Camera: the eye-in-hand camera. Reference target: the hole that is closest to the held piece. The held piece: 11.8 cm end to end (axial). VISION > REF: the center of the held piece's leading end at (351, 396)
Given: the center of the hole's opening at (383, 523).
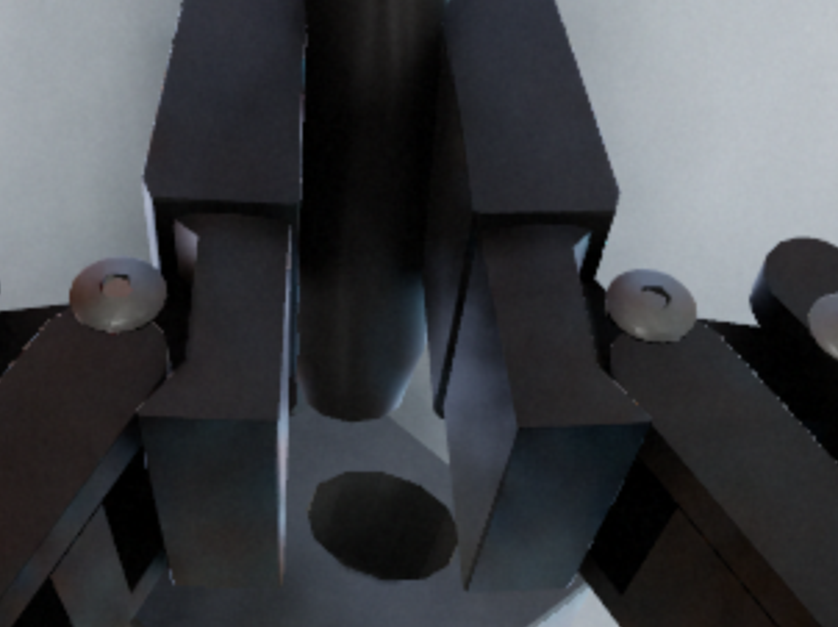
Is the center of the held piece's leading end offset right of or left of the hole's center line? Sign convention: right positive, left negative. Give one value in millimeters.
-5.6

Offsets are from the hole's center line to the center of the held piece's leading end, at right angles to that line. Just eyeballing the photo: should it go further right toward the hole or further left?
It should go further right.

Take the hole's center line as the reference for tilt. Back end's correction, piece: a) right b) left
a

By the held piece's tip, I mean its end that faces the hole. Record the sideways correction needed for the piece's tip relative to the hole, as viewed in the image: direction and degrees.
Left, 10°
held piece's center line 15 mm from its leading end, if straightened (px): (403, 228)
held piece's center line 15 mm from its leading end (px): (361, 232)
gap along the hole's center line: 11.0 mm

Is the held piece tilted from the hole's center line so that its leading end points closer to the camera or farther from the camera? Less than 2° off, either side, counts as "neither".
farther
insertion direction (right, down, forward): [-0.25, 0.91, 0.33]
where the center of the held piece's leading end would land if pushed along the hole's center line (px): (319, 497)

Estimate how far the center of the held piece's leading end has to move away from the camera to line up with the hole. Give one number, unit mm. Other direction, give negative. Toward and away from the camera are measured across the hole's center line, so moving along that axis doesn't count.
-0.5
